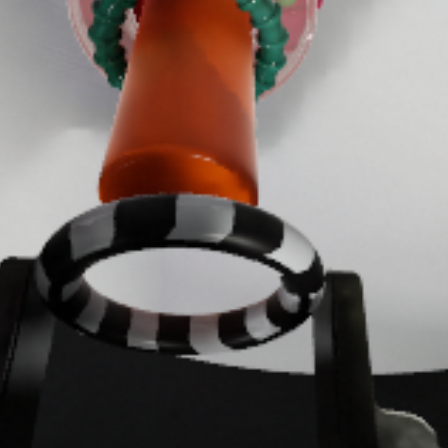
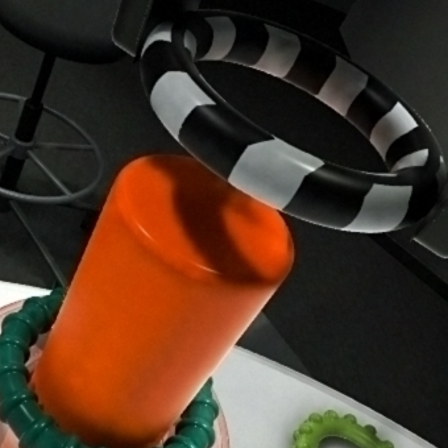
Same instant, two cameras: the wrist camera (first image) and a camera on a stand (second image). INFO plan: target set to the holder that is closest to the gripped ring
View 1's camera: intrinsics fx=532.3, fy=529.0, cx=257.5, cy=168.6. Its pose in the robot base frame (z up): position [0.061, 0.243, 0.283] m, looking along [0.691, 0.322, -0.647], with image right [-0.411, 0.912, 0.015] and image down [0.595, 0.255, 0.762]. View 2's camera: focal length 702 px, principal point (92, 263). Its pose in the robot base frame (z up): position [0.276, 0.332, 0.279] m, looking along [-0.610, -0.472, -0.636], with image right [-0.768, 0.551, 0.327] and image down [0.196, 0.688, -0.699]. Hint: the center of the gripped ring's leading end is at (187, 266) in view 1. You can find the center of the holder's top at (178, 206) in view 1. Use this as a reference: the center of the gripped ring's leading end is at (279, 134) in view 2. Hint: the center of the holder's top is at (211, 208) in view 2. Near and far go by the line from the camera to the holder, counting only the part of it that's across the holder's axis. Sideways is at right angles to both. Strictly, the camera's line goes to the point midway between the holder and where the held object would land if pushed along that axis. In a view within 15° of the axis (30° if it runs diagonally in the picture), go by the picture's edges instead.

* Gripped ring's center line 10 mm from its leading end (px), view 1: (183, 308)
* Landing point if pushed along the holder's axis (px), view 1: (192, 196)
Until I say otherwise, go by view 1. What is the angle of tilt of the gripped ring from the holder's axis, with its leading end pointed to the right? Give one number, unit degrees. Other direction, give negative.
-0.3
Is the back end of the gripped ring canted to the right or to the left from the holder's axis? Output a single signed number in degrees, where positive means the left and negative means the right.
-0.3
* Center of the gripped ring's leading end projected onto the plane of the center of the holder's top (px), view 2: (233, 210)
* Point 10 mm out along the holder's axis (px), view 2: (233, 169)
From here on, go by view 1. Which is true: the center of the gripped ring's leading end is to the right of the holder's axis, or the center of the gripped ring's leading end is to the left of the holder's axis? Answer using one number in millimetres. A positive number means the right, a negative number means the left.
3.3
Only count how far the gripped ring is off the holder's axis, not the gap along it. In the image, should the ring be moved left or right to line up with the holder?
Left
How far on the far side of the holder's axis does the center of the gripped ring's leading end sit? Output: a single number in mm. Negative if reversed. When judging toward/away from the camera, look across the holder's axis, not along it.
-4.5
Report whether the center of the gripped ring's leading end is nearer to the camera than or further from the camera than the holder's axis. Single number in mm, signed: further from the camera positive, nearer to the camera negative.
-4.5
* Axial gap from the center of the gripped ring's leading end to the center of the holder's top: 19.5 mm
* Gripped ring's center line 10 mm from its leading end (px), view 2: (307, 89)
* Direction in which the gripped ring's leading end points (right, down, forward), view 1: [-0.02, -0.76, 0.64]
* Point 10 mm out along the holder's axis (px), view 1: (175, 240)
